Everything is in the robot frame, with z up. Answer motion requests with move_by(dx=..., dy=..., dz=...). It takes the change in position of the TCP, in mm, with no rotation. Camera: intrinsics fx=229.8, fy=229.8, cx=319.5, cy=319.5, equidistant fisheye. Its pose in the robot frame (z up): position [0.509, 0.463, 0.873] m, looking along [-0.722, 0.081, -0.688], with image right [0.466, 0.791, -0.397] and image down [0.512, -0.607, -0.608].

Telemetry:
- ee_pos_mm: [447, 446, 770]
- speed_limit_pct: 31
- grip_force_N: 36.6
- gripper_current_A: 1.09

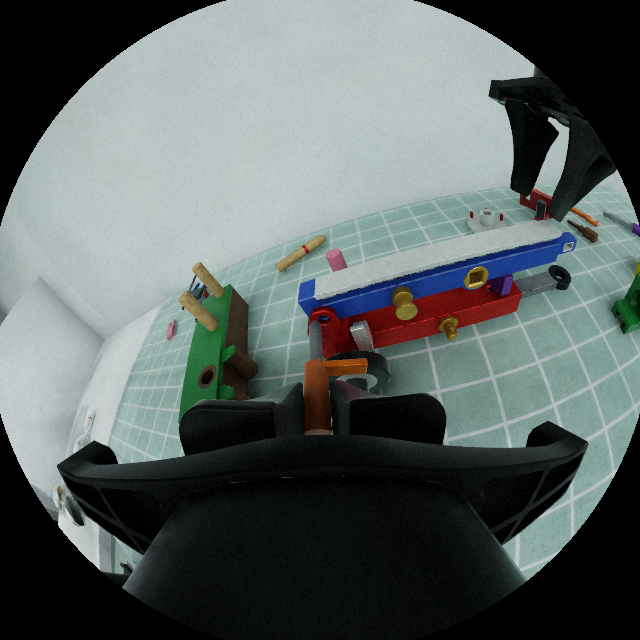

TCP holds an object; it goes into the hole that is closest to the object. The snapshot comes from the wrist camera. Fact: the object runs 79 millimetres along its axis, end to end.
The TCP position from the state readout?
[447, 446, 770]
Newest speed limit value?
31%
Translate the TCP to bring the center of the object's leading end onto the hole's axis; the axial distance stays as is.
move_by(dx=3, dy=5, dz=-2)
